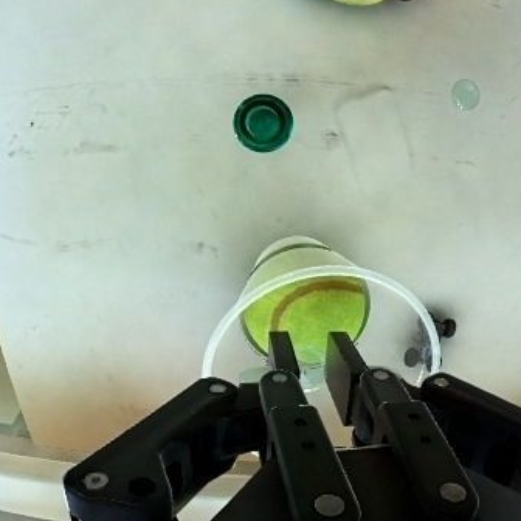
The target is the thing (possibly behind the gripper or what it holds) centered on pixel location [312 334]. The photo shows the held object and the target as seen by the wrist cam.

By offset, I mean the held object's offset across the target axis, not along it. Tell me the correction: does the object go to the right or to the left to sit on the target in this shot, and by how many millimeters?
To the right, 6.8 millimeters
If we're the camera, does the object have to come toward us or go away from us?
away from us
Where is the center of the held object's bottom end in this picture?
(303, 366)
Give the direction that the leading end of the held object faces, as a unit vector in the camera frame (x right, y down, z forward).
[-0.03, -0.33, 0.94]
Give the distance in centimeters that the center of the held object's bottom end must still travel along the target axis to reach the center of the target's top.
2.80 cm
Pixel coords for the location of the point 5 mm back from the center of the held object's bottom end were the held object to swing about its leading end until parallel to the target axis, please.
(305, 373)
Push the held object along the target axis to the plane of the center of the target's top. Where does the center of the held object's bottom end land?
(296, 332)
